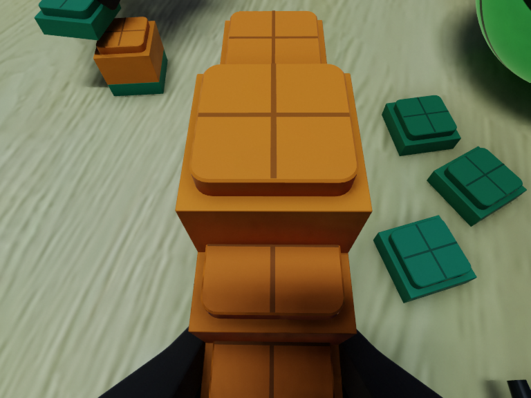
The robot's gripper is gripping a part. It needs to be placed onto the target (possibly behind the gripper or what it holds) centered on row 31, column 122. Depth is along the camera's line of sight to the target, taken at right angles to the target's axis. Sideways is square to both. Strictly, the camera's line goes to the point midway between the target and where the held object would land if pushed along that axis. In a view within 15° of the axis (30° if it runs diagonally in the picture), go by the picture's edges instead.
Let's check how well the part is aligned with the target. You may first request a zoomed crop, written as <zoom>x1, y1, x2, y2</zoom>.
<zoom>0, 0, 210, 210</zoom>
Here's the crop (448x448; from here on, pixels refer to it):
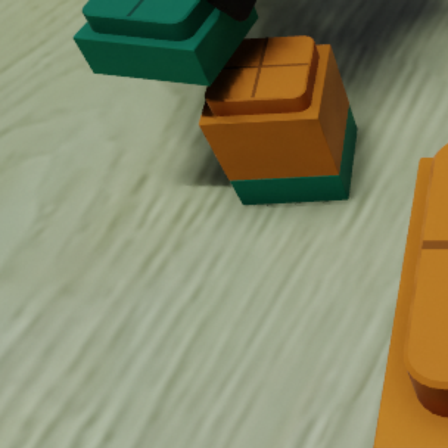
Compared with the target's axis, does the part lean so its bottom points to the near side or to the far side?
near side
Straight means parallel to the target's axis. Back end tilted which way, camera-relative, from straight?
Away from the camera.
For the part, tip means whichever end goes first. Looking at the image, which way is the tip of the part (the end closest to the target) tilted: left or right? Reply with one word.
left
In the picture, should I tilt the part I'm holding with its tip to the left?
No
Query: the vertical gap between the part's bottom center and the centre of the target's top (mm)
5.1 mm
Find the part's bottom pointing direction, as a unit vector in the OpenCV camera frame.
[0.00, 0.52, 0.85]
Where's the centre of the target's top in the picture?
(260, 66)
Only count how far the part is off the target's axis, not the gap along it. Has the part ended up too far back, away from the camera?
Yes
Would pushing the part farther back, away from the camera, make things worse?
Yes
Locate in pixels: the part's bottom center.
(179, 44)
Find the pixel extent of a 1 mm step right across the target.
3.8
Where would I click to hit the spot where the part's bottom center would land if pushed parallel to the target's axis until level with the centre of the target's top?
(188, 62)
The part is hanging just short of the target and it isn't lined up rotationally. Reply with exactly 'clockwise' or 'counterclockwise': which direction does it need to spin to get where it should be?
counterclockwise
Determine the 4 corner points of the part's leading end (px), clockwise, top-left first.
(151, 6), (259, 17), (210, 86), (93, 73)
